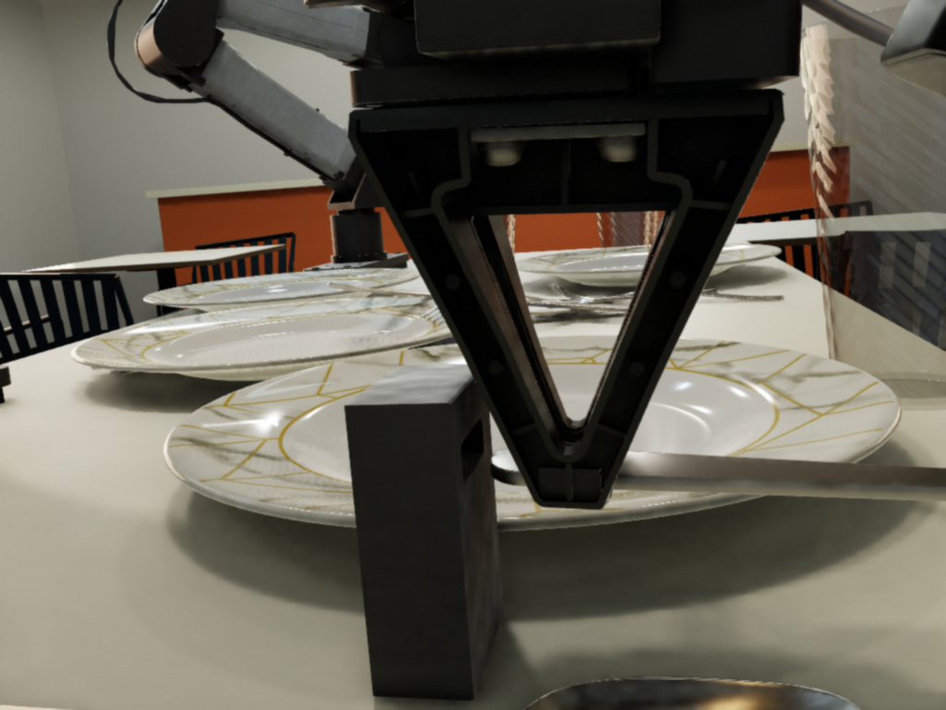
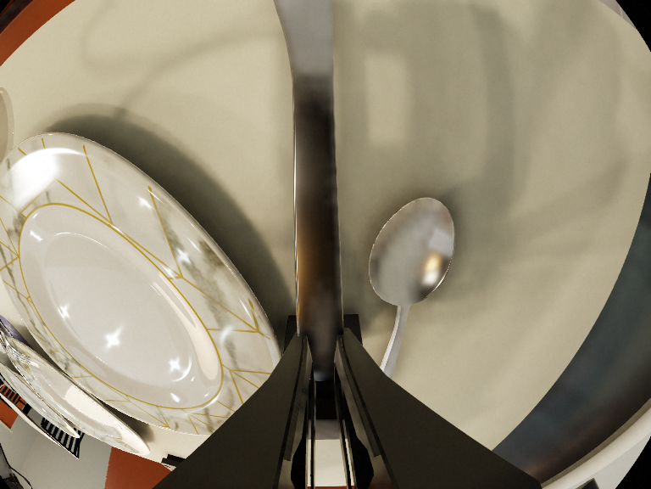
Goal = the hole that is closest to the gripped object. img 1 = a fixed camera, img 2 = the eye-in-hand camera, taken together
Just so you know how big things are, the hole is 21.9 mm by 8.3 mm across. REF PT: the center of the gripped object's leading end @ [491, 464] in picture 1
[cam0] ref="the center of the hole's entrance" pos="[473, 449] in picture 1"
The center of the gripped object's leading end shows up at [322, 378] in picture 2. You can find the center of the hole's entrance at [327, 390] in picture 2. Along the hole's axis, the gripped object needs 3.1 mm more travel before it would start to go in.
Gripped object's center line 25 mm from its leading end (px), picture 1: [614, 469]
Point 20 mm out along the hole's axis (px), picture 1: [571, 447]
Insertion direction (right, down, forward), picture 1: [-0.98, 0.03, 0.20]
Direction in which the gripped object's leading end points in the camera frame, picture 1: [-0.98, -0.02, 0.19]
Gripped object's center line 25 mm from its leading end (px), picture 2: [320, 334]
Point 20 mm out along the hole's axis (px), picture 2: [326, 360]
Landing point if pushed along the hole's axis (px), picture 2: [323, 382]
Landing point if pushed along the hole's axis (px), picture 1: [476, 464]
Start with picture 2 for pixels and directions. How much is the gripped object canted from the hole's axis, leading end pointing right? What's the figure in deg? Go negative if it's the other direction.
0
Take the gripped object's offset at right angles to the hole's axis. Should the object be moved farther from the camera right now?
No
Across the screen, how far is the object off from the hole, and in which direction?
1.7 mm to the left
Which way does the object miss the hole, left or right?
left
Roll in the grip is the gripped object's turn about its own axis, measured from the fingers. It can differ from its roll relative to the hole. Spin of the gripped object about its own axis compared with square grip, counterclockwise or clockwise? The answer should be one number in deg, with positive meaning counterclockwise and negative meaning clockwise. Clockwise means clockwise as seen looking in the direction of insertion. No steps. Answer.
-1
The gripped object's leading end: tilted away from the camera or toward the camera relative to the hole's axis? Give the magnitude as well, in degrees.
3° toward
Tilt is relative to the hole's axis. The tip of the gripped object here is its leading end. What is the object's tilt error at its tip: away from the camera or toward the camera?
The tip is off by 3° toward the camera.
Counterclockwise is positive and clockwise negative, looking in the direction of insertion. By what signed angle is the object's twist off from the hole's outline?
+3°
